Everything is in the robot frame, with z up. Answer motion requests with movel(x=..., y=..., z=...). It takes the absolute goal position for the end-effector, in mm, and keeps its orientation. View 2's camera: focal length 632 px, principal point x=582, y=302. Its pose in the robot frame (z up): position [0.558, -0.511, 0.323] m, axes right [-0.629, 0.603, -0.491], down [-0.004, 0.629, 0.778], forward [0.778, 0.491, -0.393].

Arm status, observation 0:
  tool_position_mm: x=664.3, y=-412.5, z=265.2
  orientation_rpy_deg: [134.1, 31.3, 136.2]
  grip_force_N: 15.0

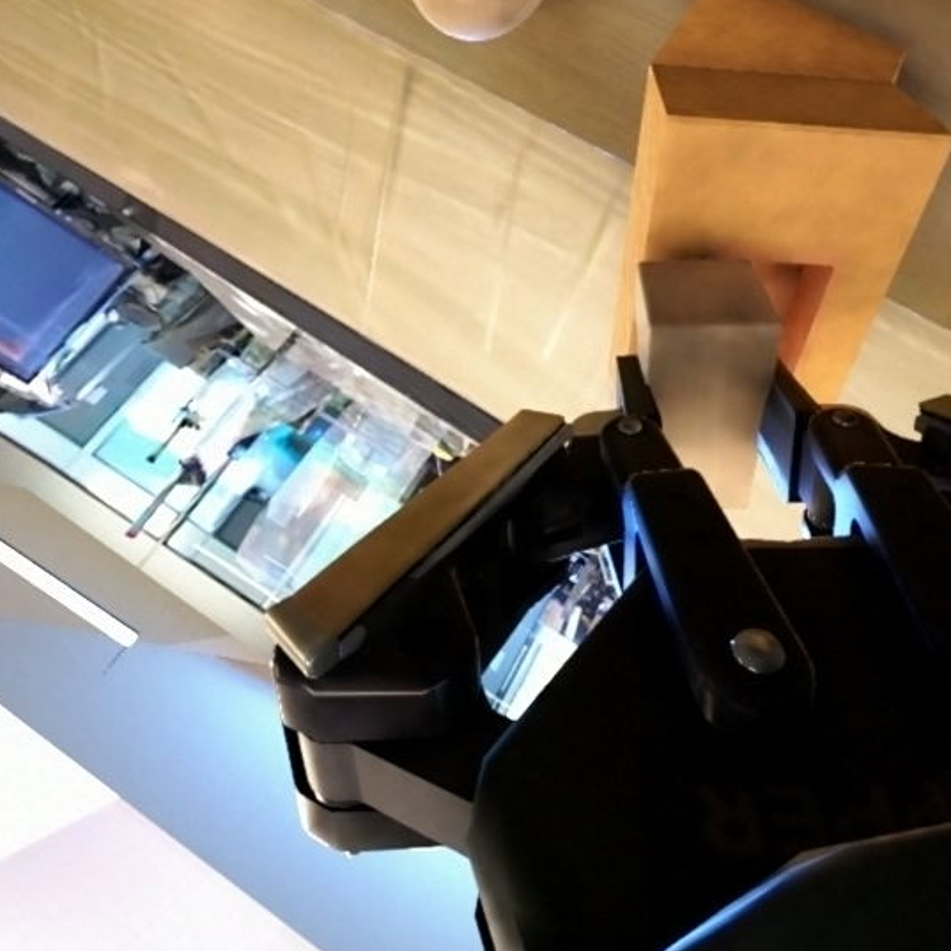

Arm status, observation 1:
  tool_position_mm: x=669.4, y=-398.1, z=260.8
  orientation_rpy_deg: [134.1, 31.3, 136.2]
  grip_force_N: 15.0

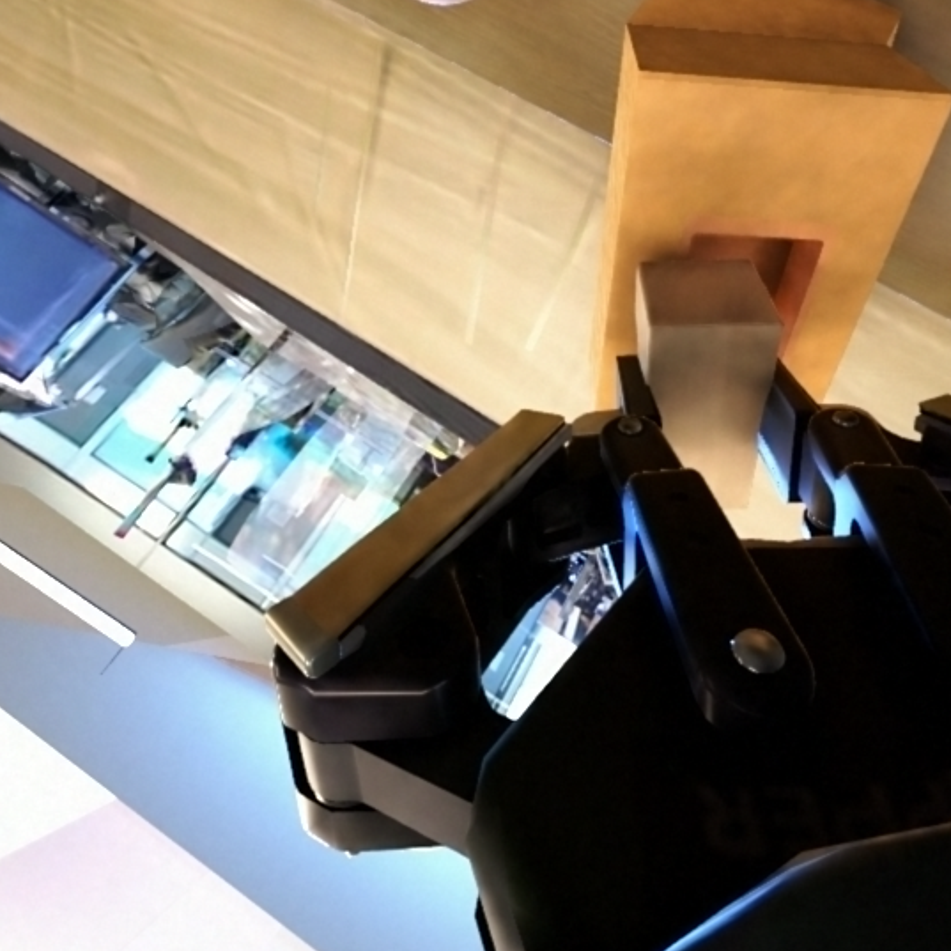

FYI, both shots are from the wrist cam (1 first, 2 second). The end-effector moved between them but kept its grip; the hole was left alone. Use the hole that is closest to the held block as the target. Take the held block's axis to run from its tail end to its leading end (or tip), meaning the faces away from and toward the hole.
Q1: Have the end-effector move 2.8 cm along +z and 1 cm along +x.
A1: movel(x=679.4, y=-398.1, z=288.8)
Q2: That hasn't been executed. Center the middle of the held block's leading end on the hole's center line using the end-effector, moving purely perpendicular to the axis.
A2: movel(x=660.0, y=-391.6, z=253.2)
